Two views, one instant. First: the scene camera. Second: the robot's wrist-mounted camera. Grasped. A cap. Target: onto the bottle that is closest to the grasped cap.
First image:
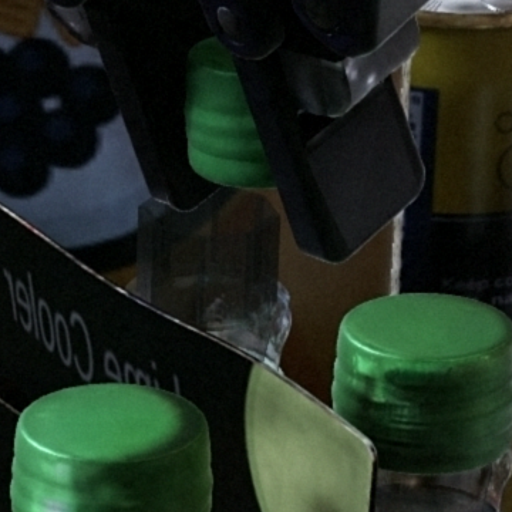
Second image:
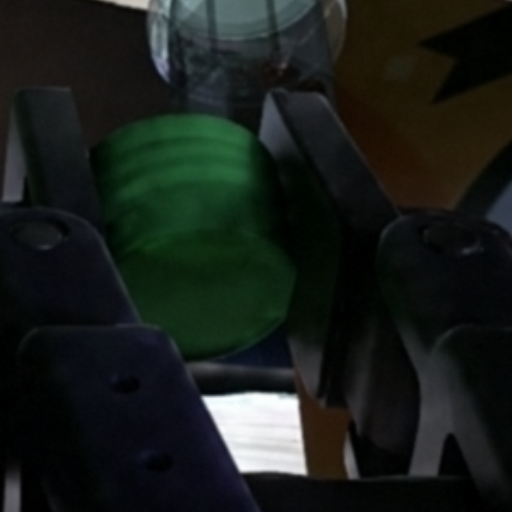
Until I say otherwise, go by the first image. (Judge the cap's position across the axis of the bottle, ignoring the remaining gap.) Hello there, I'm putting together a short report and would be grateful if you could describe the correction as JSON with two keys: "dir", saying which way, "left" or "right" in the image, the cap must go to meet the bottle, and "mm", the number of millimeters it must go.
{"dir": "left", "mm": 9.7}
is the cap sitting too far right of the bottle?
yes
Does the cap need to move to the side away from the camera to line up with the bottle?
Yes
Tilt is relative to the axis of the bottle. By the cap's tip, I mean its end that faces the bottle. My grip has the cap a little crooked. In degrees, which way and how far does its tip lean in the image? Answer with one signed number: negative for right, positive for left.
-4°
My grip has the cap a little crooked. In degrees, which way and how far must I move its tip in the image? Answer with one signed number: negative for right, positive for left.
4°
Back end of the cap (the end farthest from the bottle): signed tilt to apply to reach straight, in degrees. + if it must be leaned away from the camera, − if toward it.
-3°
